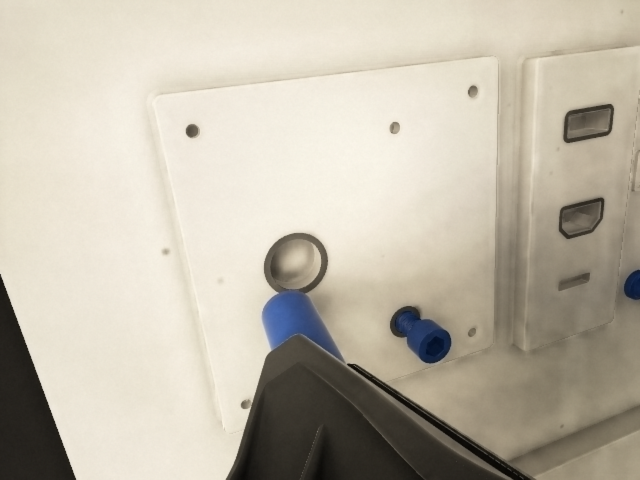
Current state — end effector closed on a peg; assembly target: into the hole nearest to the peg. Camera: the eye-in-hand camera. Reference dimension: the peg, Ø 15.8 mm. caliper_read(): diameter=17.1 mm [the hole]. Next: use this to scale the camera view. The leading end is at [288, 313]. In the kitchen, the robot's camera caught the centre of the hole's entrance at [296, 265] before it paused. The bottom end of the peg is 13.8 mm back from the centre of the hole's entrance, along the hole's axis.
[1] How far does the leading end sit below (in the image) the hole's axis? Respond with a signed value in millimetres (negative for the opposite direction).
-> 9.4

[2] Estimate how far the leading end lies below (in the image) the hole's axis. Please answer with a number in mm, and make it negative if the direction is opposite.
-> 9.4
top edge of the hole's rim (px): [296, 239]
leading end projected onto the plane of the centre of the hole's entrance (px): [275, 295]
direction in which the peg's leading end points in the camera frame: [-0.28, -0.36, 0.89]

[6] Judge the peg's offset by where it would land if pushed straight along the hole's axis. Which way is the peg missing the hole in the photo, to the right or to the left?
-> It's missing it to the left.

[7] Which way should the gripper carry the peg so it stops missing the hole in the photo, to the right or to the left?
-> It should carry it to the right.
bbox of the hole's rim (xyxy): [270, 239, 321, 290]
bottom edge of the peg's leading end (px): [288, 336]

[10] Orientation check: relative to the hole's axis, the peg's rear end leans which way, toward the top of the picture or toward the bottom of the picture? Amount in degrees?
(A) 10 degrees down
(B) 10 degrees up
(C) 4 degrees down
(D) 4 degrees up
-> C

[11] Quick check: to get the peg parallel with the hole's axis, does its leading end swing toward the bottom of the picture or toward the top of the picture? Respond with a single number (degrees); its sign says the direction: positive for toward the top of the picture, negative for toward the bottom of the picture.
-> -4
